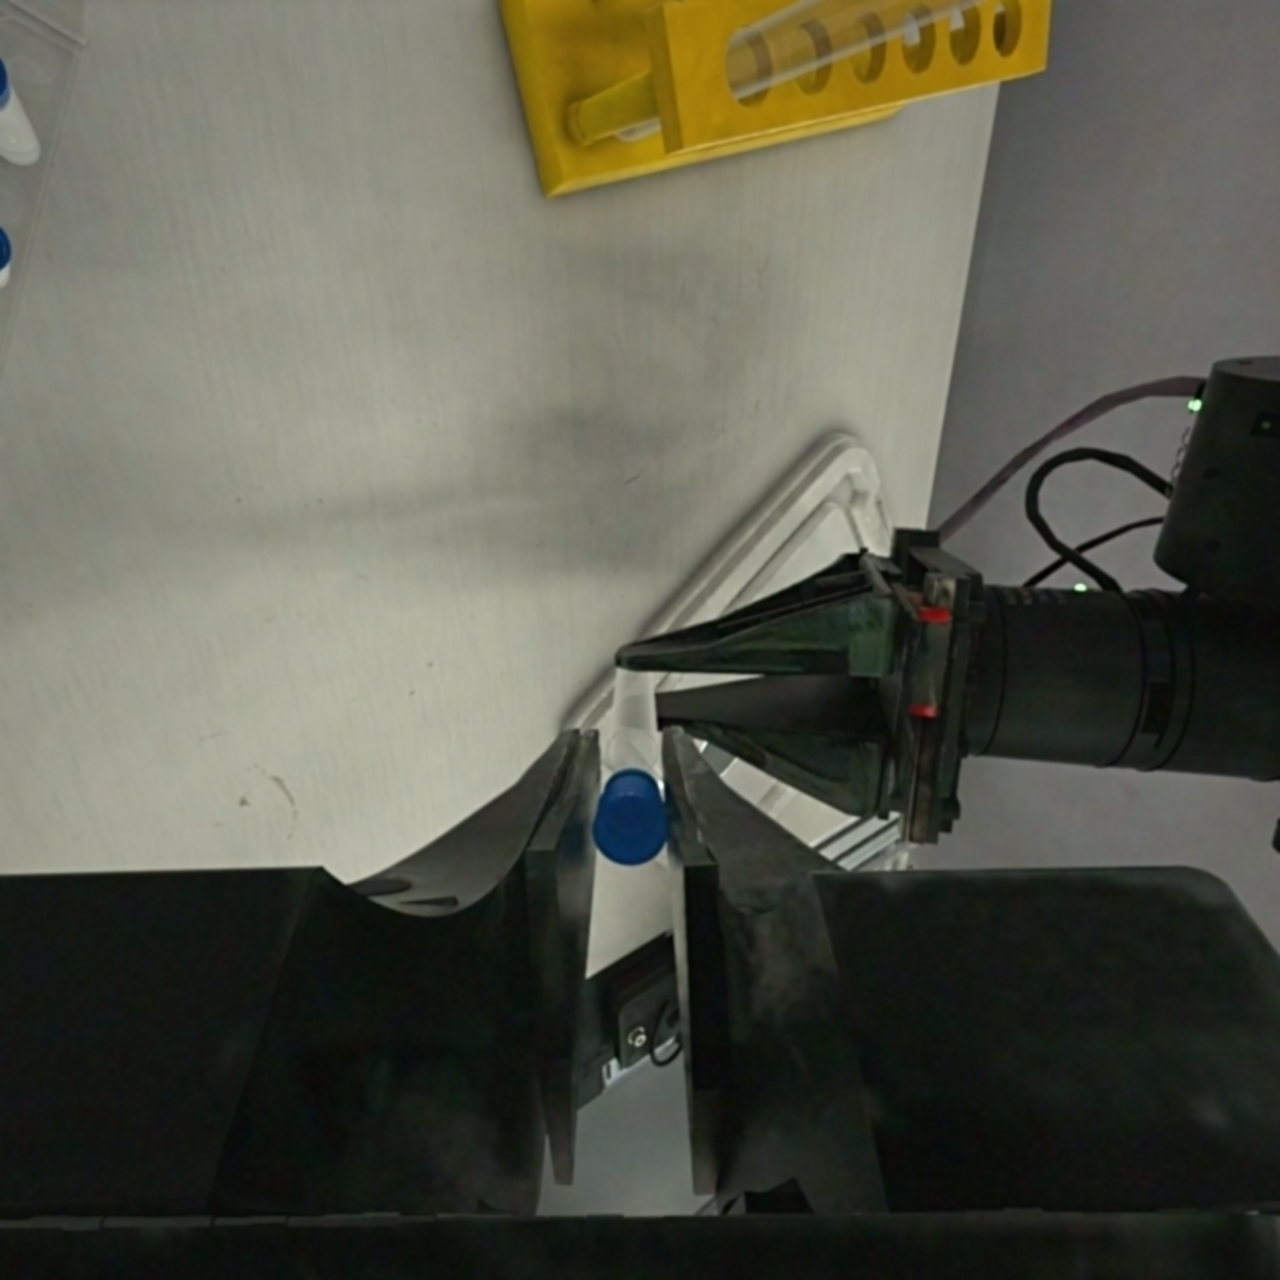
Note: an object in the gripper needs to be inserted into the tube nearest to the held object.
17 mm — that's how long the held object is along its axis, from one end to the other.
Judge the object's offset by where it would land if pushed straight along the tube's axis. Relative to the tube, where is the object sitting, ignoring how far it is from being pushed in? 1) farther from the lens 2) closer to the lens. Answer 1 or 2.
2
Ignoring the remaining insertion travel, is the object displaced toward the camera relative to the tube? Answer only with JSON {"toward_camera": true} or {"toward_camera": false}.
{"toward_camera": true}
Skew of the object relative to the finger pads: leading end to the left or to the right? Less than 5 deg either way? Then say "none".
none
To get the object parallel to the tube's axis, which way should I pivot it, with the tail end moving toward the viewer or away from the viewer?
Away
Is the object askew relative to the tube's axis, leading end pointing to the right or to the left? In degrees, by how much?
1 deg right
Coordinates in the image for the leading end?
(632, 792)
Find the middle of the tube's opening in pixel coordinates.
(633, 753)
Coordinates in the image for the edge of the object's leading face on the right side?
(660, 792)
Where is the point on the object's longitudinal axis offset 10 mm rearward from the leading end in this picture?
(630, 814)
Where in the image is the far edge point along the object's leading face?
(631, 818)
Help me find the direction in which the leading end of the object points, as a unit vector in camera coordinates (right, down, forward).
[0.01, -0.18, 0.98]
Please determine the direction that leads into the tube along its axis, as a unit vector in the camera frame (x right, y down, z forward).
[0.00, -0.25, 0.97]
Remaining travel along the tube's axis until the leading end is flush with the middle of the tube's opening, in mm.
29 mm
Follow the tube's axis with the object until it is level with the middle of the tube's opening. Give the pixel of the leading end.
(633, 734)
